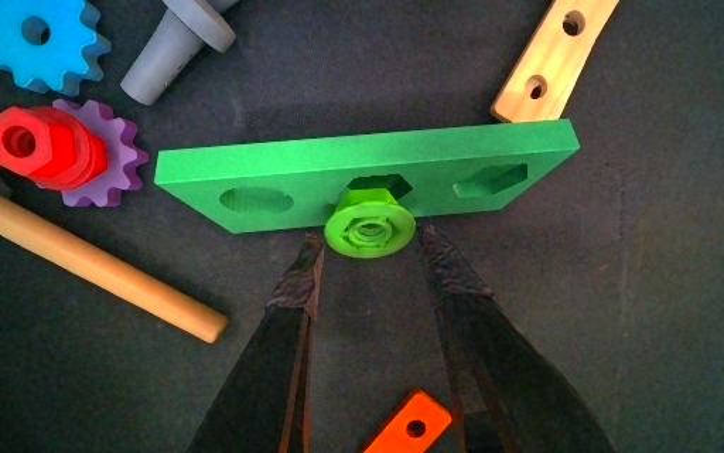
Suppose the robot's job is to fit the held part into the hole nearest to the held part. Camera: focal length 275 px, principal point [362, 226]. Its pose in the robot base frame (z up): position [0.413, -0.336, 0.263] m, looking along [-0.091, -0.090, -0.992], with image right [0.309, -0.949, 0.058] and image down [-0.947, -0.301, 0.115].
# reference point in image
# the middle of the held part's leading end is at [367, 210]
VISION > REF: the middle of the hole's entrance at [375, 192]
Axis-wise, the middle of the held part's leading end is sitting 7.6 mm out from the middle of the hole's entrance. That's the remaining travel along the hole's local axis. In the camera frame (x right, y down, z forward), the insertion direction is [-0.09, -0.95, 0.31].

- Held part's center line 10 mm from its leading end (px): [369, 229]
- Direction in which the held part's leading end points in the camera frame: [-0.07, -0.78, 0.62]
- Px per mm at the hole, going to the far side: 1.0
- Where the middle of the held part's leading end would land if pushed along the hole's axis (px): [365, 193]
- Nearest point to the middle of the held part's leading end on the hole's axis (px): [377, 209]

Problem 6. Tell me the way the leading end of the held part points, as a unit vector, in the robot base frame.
[0.67, 0.24, -0.71]

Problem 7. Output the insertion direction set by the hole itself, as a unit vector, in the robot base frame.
[0.84, 0.35, -0.42]

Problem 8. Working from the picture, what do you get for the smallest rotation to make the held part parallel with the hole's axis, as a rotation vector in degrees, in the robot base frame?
[8, -18, 2]

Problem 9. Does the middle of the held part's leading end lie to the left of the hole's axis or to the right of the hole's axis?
Left

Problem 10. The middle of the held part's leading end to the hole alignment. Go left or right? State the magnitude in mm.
4 mm right

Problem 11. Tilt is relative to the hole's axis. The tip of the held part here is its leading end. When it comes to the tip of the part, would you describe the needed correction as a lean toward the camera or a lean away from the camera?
Toward

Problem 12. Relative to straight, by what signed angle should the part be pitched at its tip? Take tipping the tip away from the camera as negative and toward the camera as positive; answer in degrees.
+20°
